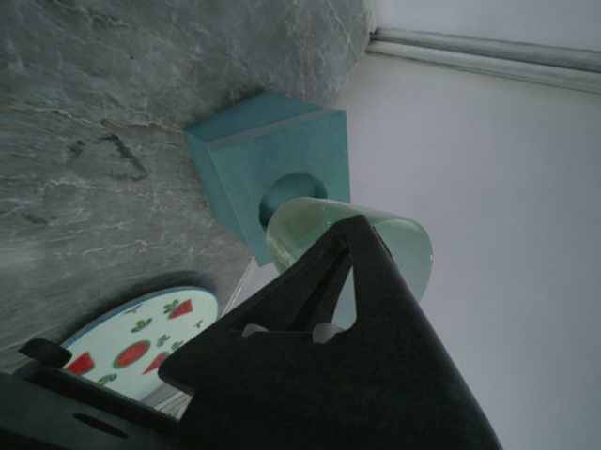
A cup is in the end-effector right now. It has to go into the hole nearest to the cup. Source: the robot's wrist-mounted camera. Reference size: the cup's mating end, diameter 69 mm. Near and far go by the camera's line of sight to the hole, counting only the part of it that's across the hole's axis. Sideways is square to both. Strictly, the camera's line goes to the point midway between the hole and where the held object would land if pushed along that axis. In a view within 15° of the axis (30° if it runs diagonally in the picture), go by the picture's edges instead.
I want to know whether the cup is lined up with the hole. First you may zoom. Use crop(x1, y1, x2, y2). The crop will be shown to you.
crop(180, 130, 400, 350)
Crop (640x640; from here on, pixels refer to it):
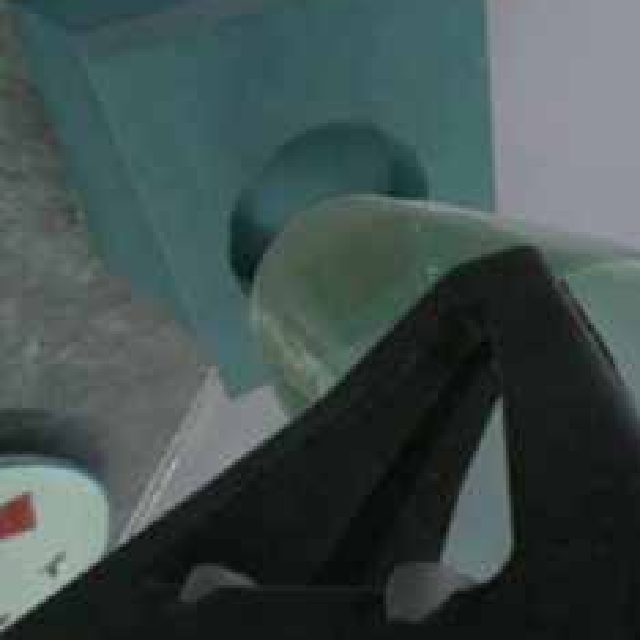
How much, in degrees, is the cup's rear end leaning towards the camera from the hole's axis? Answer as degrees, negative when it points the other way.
7.3
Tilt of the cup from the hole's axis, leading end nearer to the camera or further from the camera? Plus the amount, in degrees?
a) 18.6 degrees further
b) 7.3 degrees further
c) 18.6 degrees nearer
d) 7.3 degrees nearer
b
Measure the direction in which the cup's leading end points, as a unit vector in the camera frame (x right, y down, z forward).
[-0.42, -0.33, 0.84]
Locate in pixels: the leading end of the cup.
(346,293)
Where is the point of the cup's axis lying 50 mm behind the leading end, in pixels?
(438,369)
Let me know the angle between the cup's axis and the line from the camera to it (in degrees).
33.2 degrees
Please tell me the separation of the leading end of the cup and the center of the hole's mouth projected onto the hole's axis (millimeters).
21.9 mm
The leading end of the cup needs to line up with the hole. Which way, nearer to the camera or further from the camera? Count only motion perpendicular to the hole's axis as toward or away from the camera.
nearer
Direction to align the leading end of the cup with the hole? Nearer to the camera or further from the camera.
nearer
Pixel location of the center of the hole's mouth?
(335,230)
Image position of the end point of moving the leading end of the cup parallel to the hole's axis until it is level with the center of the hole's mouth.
(317,260)
